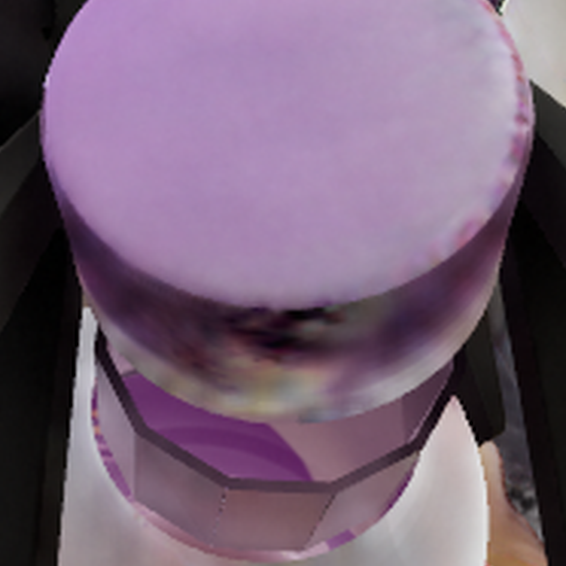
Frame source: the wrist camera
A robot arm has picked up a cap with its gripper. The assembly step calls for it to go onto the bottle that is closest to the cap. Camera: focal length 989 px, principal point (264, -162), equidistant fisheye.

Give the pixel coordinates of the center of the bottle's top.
(284, 323)
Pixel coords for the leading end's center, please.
(287, 223)
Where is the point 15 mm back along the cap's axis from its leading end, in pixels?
(287, 155)
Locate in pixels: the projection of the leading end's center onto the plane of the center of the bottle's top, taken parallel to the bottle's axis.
(281, 251)
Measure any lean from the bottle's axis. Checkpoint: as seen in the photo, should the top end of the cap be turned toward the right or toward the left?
right
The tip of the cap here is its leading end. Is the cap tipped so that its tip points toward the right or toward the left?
Its tip points toward the right.
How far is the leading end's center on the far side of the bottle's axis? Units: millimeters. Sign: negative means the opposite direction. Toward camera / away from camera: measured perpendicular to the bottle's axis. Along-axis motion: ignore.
9.7
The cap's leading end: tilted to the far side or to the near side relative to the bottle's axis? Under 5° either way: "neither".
far side
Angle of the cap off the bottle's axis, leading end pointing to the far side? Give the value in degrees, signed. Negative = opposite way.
7
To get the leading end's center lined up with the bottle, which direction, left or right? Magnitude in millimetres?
2.3 mm right
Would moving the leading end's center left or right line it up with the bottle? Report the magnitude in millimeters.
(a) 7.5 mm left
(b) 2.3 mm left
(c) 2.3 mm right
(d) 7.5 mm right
c
